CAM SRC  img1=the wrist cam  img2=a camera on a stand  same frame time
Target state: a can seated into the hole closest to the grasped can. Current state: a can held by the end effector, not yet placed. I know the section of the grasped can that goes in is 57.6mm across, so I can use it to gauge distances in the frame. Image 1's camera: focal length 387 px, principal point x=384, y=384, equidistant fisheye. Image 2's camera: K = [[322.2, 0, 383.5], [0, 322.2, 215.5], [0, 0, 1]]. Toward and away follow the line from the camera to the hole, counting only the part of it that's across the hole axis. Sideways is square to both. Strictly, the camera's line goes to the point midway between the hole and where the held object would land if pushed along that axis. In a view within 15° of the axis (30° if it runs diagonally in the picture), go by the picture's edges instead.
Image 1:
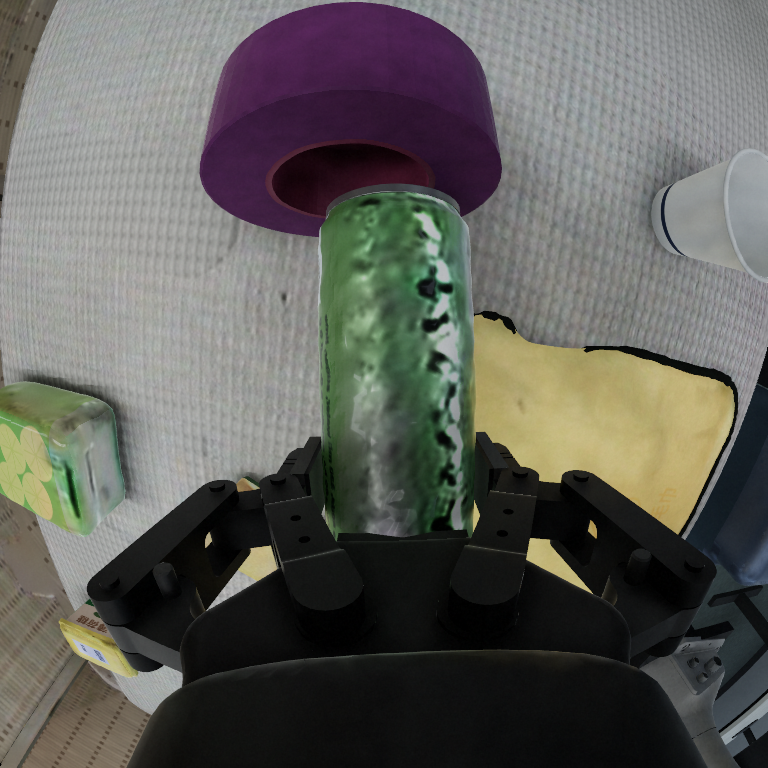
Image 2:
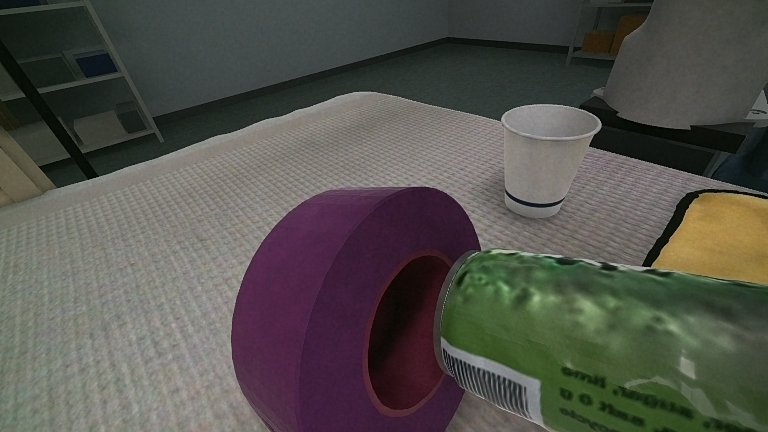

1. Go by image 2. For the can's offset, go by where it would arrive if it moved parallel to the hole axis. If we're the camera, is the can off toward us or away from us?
away from us
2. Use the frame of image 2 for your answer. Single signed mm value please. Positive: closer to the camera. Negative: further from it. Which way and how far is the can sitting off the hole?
-10.5
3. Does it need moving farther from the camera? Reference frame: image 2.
No.
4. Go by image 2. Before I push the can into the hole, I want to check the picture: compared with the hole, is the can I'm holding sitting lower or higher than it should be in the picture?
higher
